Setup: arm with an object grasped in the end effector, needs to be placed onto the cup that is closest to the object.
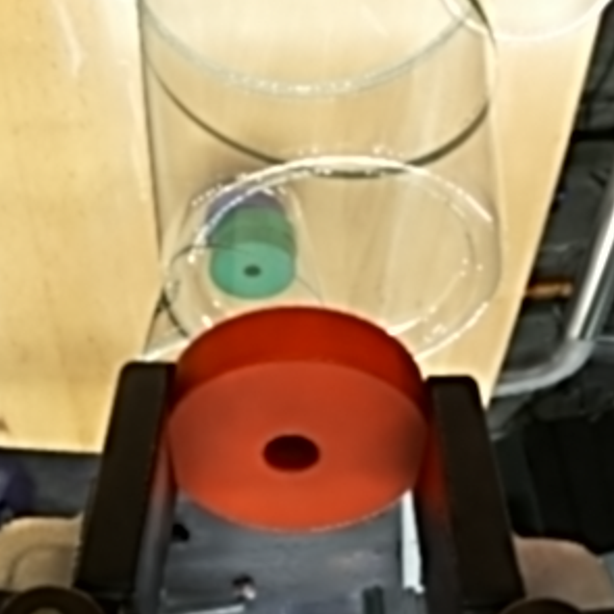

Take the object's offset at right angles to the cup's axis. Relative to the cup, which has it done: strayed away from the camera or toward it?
away
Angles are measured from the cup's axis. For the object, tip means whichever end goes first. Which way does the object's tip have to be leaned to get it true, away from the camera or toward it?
Toward
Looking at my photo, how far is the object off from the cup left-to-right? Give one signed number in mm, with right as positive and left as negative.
-6.5 mm
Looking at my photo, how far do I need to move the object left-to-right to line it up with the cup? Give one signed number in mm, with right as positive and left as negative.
+6.5 mm
